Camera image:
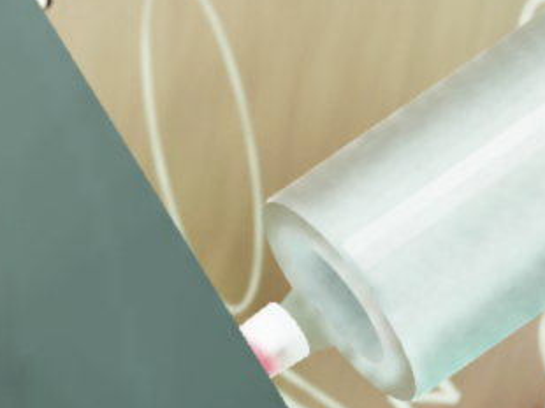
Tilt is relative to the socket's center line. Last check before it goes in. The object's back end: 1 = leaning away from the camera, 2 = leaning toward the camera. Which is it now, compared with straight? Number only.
2
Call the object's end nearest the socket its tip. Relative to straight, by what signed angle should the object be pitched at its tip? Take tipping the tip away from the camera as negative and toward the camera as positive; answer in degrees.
+4°
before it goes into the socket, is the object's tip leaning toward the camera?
no
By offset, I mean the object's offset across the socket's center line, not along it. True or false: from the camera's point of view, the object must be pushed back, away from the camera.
False
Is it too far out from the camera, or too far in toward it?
Too far out from the camera, 4 mm.
